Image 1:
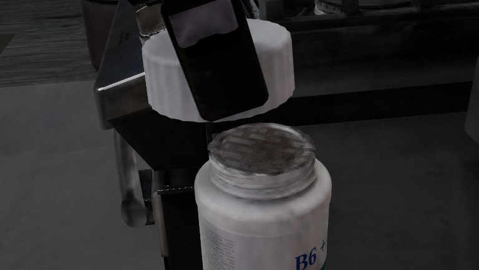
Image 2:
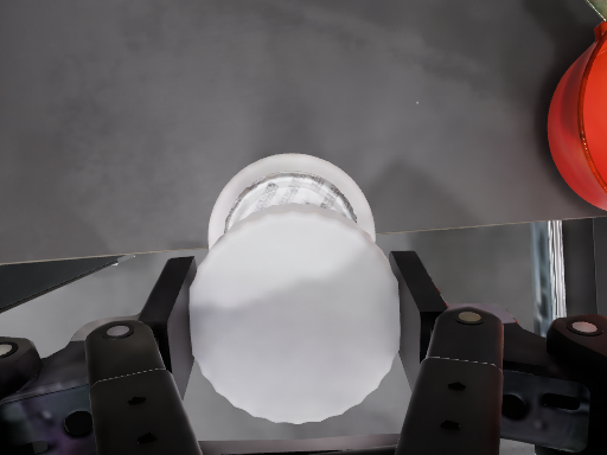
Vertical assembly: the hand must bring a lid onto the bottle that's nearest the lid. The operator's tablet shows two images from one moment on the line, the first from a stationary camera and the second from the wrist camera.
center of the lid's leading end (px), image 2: (295, 302)
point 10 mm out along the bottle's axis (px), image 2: (292, 244)
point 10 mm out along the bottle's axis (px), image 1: (261, 122)
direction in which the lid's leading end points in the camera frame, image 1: [0.08, 0.89, 0.45]
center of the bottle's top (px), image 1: (261, 146)
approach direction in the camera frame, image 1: [0.03, 0.88, 0.47]
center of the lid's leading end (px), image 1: (221, 90)
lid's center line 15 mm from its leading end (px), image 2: (295, 315)

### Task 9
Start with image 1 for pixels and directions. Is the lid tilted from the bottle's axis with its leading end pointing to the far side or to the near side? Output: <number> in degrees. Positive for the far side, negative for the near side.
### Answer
-1

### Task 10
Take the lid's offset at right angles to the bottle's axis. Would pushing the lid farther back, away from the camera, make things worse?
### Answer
No

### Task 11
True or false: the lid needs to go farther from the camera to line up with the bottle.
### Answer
True
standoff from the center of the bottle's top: 23.4 mm
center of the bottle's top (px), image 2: (292, 241)

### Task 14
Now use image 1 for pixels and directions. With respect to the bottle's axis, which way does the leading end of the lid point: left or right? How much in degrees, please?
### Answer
right, 3°

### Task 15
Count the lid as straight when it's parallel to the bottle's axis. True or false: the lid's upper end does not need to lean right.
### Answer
false

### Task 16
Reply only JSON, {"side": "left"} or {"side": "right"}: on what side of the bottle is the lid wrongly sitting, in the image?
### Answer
{"side": "left"}

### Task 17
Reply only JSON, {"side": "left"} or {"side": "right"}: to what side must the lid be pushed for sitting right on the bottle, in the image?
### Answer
{"side": "right"}
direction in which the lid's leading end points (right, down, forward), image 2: [0.00, -0.10, 1.00]
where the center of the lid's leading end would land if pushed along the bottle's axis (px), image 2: (295, 288)
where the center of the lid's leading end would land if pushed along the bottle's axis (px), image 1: (224, 149)

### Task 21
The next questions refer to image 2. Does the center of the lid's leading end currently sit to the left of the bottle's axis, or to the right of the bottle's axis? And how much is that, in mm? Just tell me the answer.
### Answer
right, 0.9 mm

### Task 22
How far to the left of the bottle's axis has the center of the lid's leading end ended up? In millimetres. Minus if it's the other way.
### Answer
-0.9
